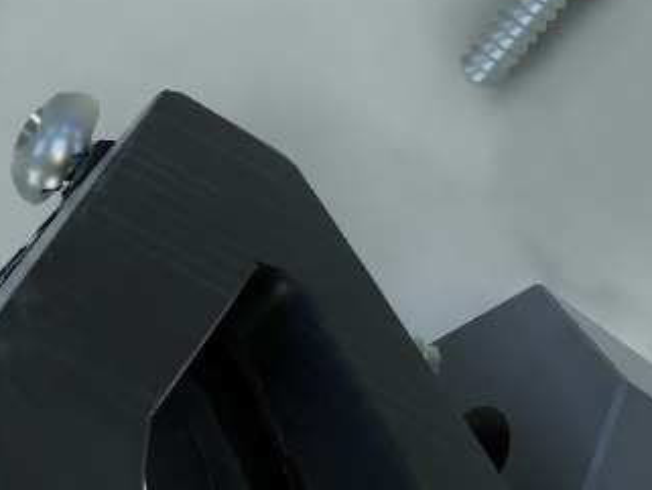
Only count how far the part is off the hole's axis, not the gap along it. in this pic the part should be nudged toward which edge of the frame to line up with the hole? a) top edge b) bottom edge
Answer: b

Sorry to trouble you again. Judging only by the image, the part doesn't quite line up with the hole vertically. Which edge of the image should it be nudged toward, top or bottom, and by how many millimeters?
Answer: Bottom, 3 mm

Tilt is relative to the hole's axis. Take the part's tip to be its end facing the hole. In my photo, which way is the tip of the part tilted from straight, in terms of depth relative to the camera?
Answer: Toward the camera

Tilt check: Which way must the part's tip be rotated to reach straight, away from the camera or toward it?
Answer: The tip must be rotated 5° away from the camera.

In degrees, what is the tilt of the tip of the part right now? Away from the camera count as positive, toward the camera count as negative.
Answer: -5°

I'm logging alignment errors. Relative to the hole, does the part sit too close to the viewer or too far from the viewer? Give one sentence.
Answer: It sits too close to the viewer.
